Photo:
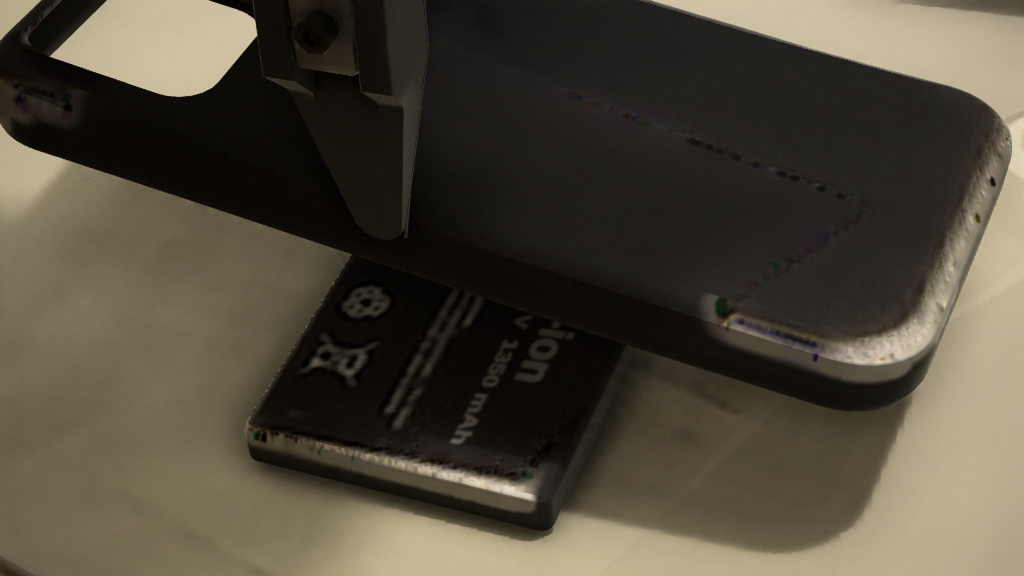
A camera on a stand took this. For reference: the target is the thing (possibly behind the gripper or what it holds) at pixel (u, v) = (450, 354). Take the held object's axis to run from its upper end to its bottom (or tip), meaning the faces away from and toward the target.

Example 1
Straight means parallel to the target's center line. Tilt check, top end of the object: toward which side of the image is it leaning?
Right
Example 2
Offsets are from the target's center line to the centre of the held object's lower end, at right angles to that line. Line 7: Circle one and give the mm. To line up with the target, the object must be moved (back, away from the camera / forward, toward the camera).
Forward, toward the camera, 24.3 mm
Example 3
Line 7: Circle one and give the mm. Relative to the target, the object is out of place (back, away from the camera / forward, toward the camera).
Back, away from the camera, 24.3 mm
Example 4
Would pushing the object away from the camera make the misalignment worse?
Yes
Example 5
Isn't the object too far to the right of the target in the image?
Yes
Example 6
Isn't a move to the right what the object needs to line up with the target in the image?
No
